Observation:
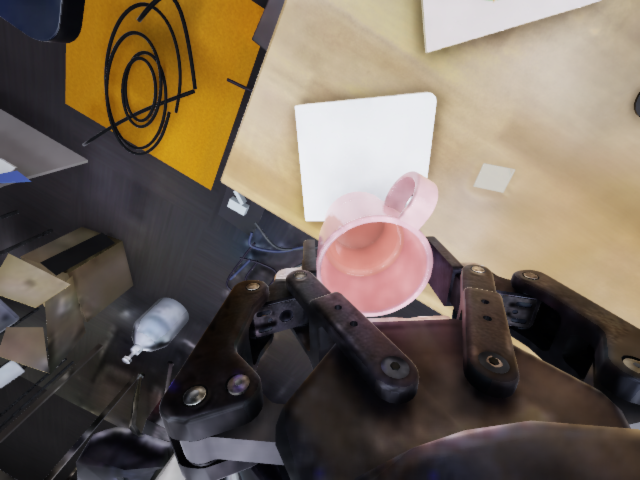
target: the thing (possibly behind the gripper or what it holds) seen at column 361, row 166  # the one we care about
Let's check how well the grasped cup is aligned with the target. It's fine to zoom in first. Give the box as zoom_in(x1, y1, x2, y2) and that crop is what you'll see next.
zoom_in(150, 30, 540, 420)
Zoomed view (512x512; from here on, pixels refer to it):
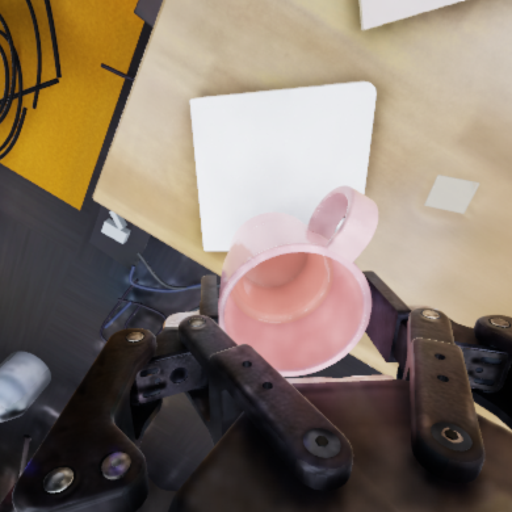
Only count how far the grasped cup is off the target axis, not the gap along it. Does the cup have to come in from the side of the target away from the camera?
Yes
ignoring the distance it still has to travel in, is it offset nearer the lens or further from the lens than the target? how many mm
further from the lens, 33 mm
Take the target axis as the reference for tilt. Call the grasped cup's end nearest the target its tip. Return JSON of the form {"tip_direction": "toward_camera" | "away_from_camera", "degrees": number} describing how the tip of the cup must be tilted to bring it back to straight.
{"tip_direction": "toward_camera", "degrees": 6.0}
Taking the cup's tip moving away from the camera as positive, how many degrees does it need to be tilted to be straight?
-6.0°
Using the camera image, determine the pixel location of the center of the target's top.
(277, 179)
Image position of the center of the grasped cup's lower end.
(271, 252)
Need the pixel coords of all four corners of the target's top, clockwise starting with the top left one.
(185, 95), (378, 80), (360, 254), (203, 251)
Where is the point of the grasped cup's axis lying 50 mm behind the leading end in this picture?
(287, 297)
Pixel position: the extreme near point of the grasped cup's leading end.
(282, 212)
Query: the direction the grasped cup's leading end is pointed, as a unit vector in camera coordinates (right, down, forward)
[-0.03, -0.45, 0.89]
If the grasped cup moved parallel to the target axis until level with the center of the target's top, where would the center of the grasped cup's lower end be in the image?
(275, 233)
